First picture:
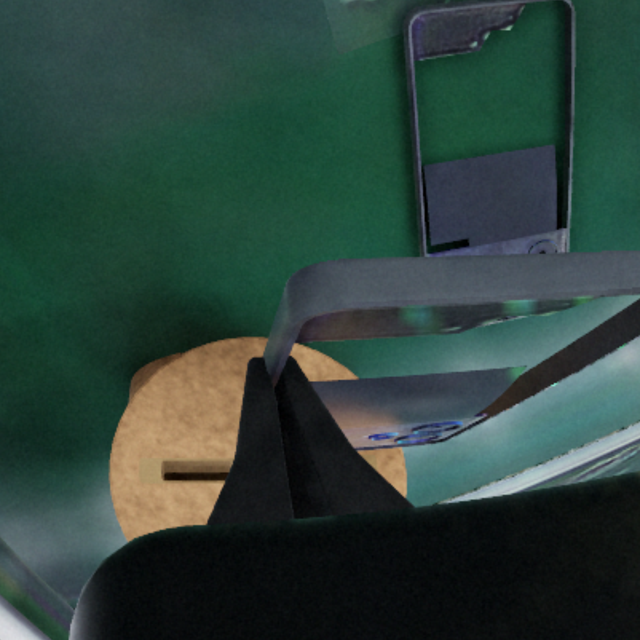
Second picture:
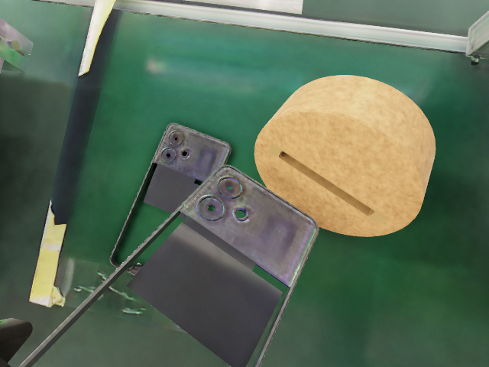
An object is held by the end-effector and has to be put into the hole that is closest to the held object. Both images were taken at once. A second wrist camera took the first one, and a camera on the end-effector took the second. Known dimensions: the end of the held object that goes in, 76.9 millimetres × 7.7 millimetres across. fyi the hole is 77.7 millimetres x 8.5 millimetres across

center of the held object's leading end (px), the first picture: [343, 442]
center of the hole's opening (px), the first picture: [259, 470]
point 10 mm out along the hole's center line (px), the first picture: [261, 463]
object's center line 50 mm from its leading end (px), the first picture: [373, 415]
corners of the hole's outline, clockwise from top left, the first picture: [161, 460], [355, 457], [357, 477], [161, 480]
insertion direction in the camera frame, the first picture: [-0.21, 0.59, 0.78]
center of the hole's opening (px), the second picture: [324, 183]
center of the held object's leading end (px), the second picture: [270, 193]
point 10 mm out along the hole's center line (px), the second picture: [319, 193]
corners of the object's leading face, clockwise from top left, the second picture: [229, 162], [317, 219], [312, 224], [227, 169]
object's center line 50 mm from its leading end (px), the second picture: [231, 250]
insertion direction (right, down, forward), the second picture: [0.53, -0.68, 0.50]
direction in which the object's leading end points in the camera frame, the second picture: [0.49, -0.60, 0.63]
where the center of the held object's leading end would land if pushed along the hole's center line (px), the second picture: [292, 161]
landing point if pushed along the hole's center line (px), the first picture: [329, 468]

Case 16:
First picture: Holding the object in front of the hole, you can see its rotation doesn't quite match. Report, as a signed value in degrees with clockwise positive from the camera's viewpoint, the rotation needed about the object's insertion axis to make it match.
+2 degrees

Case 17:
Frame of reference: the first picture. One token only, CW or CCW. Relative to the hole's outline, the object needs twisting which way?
CW

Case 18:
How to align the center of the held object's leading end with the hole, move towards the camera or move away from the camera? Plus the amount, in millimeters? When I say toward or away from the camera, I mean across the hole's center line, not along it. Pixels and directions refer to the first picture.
towards, 11.5 mm

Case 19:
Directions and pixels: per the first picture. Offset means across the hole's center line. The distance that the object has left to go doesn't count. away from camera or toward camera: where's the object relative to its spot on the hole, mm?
away from camera, 11.5 mm

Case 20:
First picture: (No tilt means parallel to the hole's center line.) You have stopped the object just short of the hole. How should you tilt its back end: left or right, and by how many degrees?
Left, 4°

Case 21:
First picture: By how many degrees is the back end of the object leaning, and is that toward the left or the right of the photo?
4°, toward the right.

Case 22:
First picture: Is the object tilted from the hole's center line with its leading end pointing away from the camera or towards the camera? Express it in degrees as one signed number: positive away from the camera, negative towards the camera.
8

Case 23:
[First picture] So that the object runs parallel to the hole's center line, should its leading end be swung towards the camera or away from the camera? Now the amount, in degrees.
towards, 8 deg

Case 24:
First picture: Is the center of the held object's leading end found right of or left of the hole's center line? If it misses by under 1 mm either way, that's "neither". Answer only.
right

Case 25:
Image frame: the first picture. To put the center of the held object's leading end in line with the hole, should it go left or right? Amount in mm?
left, 25.5 mm
